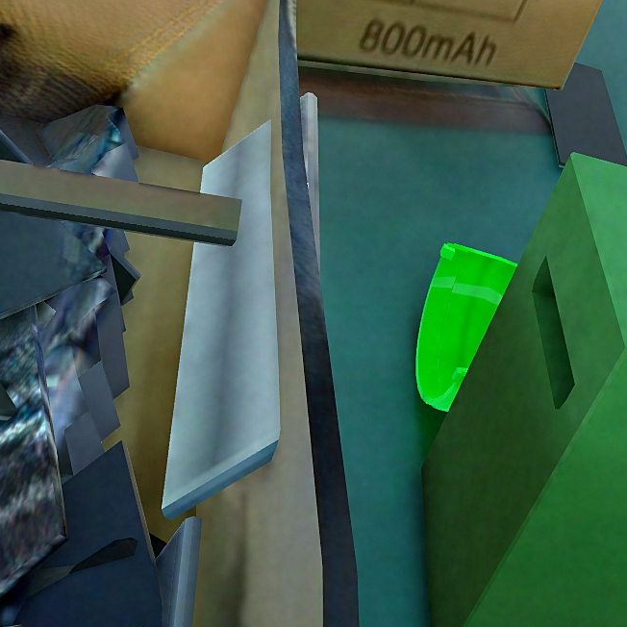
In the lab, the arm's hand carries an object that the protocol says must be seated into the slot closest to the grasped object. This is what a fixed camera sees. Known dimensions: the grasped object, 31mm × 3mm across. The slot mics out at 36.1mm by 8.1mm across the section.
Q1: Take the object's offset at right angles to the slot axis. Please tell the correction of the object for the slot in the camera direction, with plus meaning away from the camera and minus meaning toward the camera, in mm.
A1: +4.9 mm

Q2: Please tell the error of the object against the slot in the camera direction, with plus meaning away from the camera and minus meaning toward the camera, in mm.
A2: -4.9 mm

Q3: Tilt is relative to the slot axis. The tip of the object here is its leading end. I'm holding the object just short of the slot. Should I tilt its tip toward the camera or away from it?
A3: Away from the camera.

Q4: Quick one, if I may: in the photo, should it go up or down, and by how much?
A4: Down, 6.3 mm

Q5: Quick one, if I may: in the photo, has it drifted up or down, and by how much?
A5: Up, 6.3 mm

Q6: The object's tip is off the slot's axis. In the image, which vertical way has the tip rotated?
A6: Up
